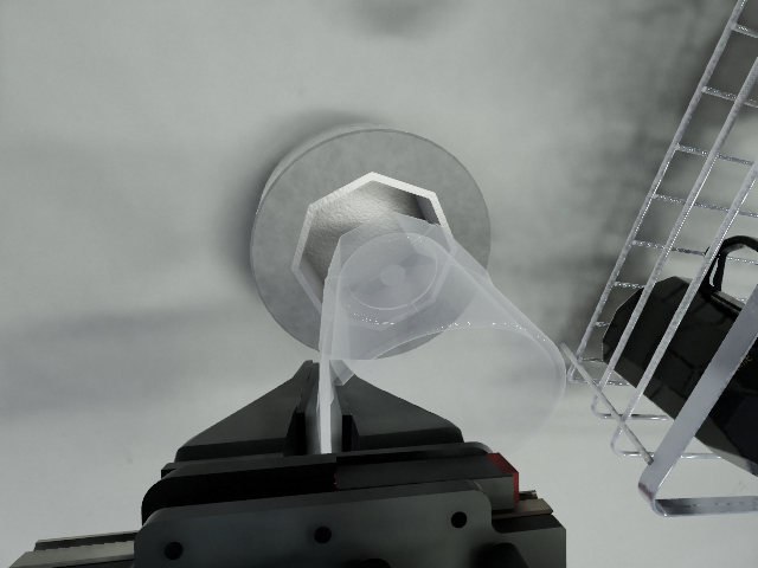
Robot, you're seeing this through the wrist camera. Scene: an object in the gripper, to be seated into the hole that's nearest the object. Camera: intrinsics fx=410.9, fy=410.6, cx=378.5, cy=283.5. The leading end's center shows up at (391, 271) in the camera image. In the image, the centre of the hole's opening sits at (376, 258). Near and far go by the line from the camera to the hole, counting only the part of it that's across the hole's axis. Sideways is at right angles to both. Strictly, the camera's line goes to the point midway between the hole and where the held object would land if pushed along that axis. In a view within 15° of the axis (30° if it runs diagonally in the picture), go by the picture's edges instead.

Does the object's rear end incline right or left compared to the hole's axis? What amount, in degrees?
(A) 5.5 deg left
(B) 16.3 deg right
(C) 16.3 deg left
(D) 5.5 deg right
A

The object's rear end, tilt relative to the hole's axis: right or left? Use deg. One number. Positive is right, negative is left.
-5.5

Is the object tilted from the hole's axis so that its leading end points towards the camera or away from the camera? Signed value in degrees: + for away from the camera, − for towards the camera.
-9.6

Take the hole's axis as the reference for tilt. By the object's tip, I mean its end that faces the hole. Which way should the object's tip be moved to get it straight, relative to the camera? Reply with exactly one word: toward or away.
away

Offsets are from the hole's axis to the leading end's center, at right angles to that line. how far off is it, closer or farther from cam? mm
farther, 7.1 mm

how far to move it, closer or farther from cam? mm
closer, 7.1 mm
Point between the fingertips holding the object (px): (325, 402)
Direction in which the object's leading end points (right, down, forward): [-0.17, -0.58, 0.80]
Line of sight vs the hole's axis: 23.5 deg
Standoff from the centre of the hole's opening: 6.5 mm
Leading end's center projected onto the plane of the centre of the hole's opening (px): (388, 266)
